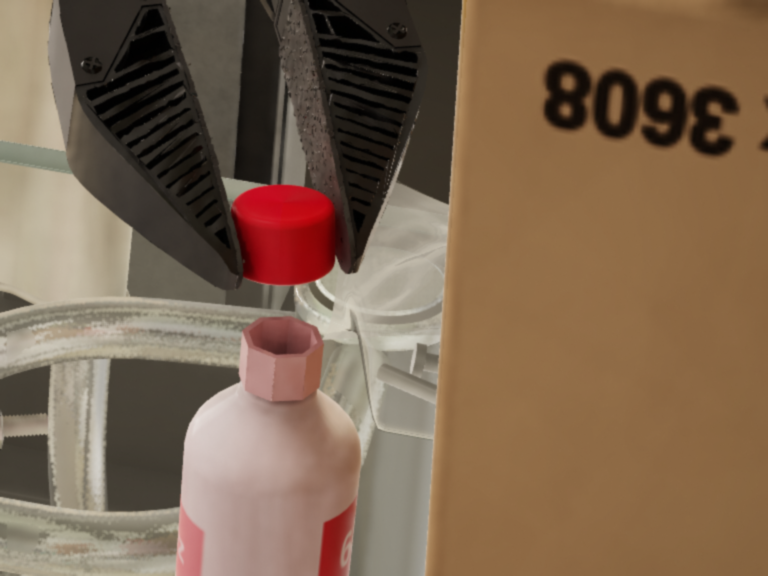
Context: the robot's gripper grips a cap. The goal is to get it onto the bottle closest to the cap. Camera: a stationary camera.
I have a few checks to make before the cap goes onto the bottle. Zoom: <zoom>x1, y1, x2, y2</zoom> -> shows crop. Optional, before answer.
<zoom>210, 180, 430, 400</zoom>
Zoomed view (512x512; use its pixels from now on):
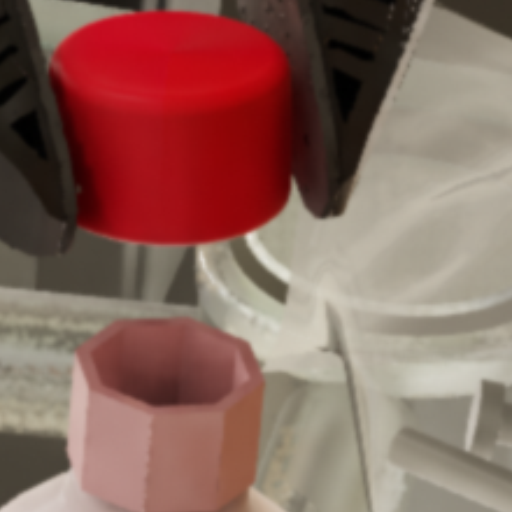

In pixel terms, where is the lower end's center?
(167, 199)

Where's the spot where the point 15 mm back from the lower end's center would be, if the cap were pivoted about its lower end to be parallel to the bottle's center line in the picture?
(178, 64)

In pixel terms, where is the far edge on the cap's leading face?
(172, 148)

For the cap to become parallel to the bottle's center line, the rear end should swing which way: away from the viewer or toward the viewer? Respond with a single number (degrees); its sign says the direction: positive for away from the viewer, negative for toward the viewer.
-5

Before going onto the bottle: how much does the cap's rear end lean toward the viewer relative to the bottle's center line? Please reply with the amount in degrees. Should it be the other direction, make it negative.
-5

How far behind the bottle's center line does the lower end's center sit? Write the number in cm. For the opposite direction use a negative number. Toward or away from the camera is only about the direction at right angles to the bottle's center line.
0.28

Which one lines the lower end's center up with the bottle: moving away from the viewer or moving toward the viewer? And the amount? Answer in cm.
Toward, 0.28 cm

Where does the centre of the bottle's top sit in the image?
(171, 365)

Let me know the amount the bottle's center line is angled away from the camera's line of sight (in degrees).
58°

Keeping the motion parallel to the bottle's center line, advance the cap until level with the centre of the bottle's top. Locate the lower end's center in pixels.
(155, 348)

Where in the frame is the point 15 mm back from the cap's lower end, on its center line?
(170, 57)

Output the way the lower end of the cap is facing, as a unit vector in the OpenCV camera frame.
[-0.03, 0.90, 0.43]

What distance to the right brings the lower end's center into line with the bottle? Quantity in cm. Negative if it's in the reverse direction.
0.17

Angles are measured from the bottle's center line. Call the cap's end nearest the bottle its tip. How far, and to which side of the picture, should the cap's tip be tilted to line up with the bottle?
3° to the left

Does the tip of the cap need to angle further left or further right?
Further left

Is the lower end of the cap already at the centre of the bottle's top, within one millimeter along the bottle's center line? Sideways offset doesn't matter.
No
